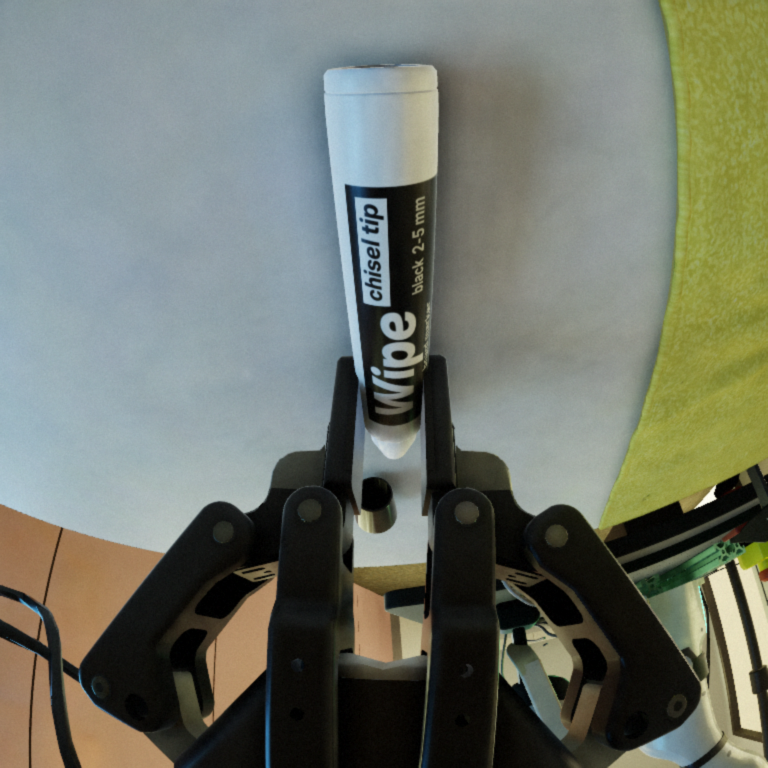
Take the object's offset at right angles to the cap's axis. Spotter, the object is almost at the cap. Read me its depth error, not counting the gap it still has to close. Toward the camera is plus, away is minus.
+2.3 mm
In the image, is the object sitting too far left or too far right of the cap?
Right
